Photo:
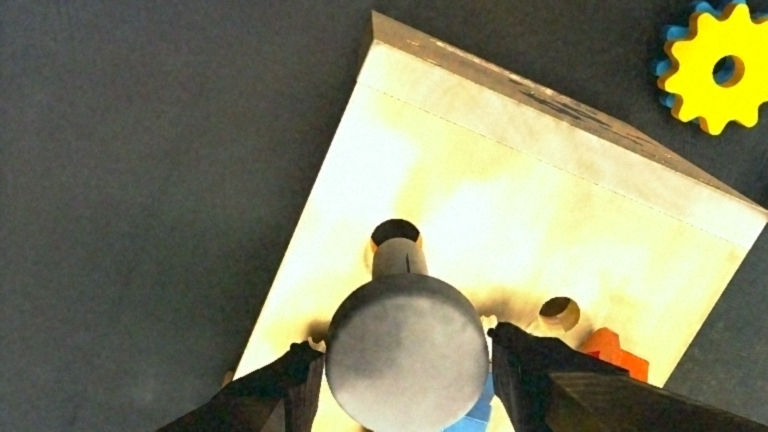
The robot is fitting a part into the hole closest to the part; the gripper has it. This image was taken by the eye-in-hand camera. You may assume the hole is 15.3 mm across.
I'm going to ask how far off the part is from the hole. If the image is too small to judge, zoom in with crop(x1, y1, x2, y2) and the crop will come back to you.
crop(280, 160, 520, 400)
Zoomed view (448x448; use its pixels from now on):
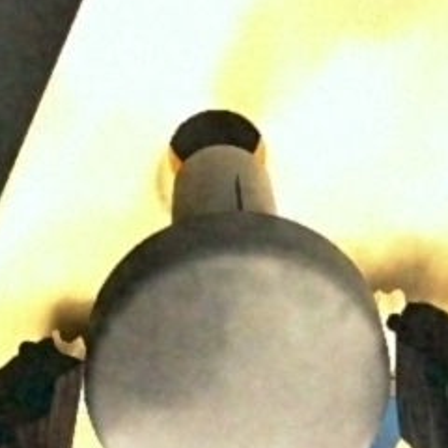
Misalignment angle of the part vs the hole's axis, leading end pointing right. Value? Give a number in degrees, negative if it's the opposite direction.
0
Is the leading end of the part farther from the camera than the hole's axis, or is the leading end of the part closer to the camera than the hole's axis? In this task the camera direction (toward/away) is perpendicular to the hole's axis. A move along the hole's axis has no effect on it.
Closer
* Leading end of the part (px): (222, 190)
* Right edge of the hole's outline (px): (266, 151)
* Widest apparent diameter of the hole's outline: 99 px
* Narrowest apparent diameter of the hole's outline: 91 px
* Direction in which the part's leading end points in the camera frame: [-0.01, -0.32, 0.95]
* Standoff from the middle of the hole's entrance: 19.4 mm
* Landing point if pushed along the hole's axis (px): (217, 142)
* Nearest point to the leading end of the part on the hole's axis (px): (221, 205)
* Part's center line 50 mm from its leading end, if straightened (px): (239, 370)
